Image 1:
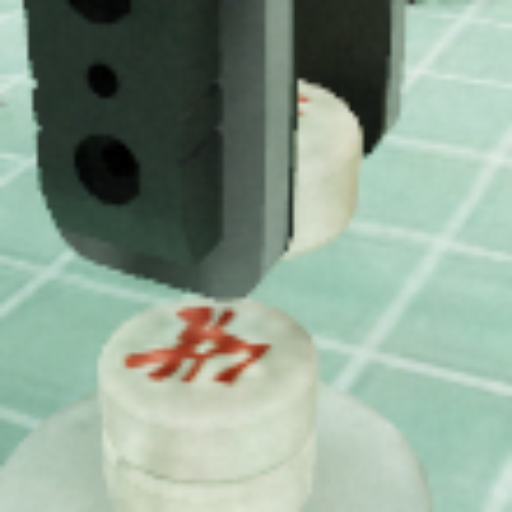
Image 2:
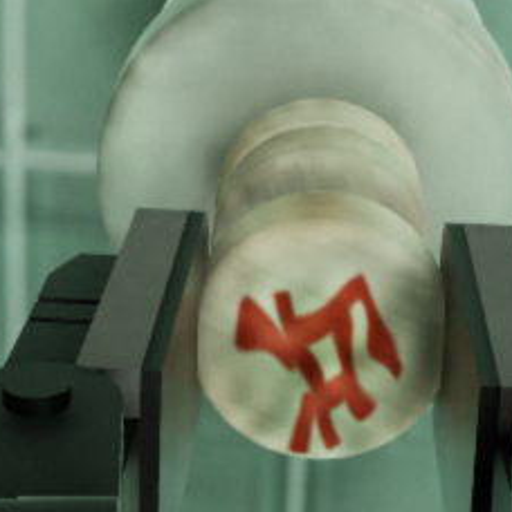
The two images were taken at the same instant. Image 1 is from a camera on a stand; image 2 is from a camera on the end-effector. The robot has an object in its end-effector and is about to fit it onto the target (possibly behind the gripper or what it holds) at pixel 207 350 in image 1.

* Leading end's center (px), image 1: (236, 206)
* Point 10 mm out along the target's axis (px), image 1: (204, 273)
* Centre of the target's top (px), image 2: (319, 256)
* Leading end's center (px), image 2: (321, 302)
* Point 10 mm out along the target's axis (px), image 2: (318, 298)
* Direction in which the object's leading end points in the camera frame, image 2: [0.01, -0.24, 0.97]
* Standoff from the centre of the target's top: 19.1 mm
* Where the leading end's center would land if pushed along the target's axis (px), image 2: (324, 220)
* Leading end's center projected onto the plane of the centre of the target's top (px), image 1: (241, 361)
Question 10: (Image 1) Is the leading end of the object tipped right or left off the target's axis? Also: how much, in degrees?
Left, 3 deg
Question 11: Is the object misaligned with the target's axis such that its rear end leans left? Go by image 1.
No
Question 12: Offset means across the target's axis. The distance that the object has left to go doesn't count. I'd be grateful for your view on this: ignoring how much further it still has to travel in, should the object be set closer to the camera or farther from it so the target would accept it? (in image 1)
farther
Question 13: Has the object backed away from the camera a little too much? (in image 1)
No
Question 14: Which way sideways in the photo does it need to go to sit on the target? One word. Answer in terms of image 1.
left
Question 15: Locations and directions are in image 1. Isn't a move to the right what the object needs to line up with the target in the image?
No
